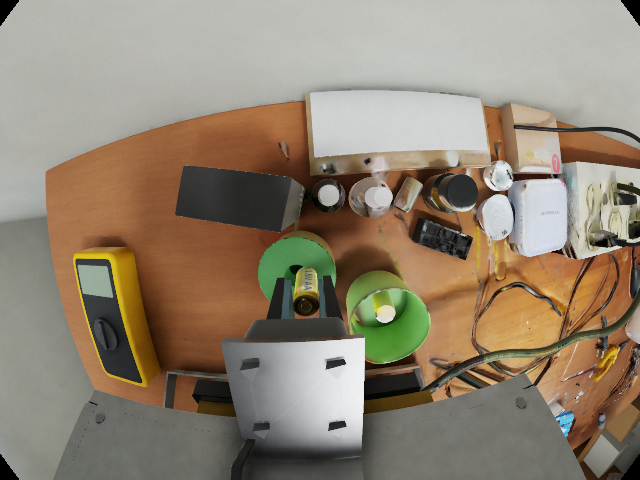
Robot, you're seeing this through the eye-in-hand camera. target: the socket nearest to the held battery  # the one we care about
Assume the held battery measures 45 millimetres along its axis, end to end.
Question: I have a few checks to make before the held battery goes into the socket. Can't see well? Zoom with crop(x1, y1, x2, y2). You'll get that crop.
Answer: crop(250, 230, 350, 330)
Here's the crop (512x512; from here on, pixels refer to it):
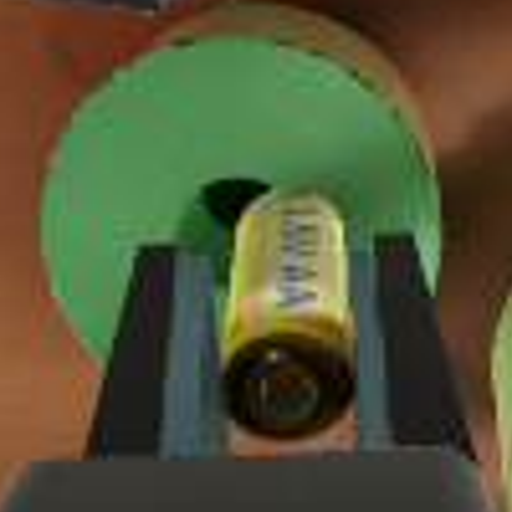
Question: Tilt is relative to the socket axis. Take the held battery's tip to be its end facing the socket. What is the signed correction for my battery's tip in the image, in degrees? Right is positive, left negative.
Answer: 5°
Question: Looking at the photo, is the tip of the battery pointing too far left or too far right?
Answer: It's pointing too far left.
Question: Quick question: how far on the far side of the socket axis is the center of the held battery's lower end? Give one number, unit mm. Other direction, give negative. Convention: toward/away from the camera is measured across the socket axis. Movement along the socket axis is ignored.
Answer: -3.7
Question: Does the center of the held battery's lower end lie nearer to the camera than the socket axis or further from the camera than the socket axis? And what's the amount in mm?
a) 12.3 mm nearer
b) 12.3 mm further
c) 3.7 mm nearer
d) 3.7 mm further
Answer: c
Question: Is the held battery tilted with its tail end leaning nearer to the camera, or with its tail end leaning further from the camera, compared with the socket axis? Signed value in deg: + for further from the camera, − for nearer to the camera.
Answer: +4
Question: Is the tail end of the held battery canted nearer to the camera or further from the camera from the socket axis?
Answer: further
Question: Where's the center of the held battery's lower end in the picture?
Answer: (290, 235)
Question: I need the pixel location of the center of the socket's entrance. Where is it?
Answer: (237, 237)
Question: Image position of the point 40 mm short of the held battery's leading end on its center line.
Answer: (288, 372)
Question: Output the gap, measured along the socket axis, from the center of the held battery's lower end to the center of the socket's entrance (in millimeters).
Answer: 3.8 mm
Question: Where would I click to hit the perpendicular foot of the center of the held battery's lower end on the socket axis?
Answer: (234, 245)
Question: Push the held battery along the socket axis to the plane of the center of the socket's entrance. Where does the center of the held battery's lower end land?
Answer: (292, 228)
